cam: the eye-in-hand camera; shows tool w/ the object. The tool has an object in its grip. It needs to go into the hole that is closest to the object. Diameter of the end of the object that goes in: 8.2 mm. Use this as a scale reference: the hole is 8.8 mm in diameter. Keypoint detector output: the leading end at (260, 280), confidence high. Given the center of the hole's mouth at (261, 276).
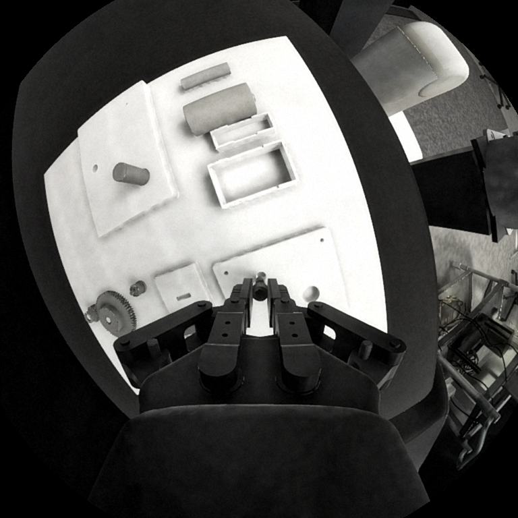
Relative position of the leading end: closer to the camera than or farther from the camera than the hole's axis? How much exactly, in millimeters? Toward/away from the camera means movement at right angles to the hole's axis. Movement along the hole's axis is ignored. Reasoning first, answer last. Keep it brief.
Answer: Leading end at (260, 280), hole at (261, 276)
Gap along the axis ≈ 5.9 mm
Pushed straight in, it lands at (260, 278)
Its miss has a component of 1.7 px farther from the camera
Scale that way ≈ 1.06 px/mm
Offset = 1.7 / 1.06 = 1.6 mm
Final answer: 1.6 mm farther

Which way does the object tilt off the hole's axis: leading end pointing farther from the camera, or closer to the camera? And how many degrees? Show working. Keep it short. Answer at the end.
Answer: If it were straight, the object would be seen about 18° from end-on
It's seen about 21° from end-on
Its rear end leans 21 - 18 = 3° farther from the camera, so its leading end points closer to the camera
Final answer: 3° closer

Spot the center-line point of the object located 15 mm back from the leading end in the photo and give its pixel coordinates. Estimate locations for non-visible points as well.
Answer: (260, 287)

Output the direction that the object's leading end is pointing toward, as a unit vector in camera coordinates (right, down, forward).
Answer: [0.03, -0.27, 0.96]

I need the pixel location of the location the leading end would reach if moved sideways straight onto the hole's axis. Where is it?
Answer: (261, 278)
